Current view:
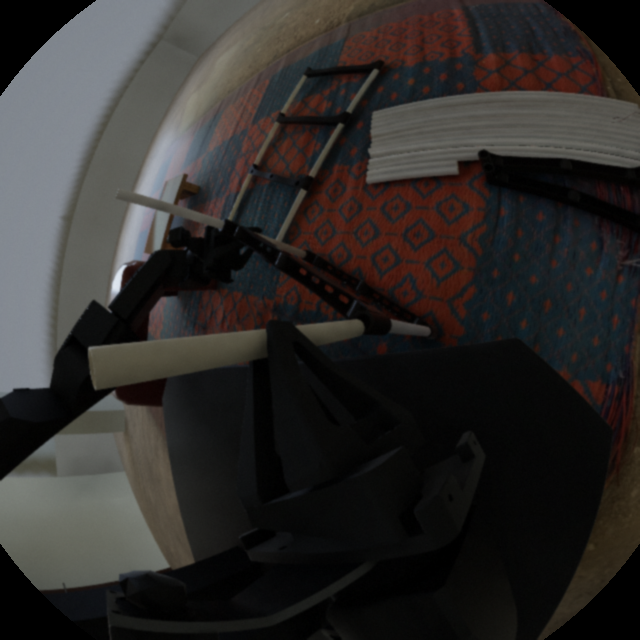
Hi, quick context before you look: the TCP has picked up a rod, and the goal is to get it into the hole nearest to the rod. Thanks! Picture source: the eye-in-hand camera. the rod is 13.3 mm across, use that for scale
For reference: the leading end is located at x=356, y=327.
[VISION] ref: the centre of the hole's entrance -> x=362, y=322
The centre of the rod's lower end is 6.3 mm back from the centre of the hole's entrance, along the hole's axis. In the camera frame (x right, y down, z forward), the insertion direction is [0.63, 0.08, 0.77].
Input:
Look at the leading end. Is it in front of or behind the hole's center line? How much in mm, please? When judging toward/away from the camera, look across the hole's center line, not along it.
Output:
1.2 mm behind
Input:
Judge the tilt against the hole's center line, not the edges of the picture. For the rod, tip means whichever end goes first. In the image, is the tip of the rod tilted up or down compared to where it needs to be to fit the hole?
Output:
up
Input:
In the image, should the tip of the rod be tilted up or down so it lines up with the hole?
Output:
down
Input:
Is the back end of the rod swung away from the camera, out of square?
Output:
No
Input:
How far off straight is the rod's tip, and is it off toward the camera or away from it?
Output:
6°, away from the camera
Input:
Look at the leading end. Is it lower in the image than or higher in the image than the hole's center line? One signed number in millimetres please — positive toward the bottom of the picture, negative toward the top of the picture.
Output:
5.1
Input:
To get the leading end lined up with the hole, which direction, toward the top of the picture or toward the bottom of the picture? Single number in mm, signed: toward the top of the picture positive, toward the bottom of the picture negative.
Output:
5.1
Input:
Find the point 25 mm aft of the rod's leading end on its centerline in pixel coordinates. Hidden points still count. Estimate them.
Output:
x=340, y=330
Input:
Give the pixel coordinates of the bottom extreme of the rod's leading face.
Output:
x=355, y=336
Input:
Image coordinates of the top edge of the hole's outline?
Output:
x=364, y=313
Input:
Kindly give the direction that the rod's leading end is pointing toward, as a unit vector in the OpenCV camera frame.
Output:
[0.55, -0.05, 0.83]
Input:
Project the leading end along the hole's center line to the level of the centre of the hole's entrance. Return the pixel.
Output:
x=360, y=328
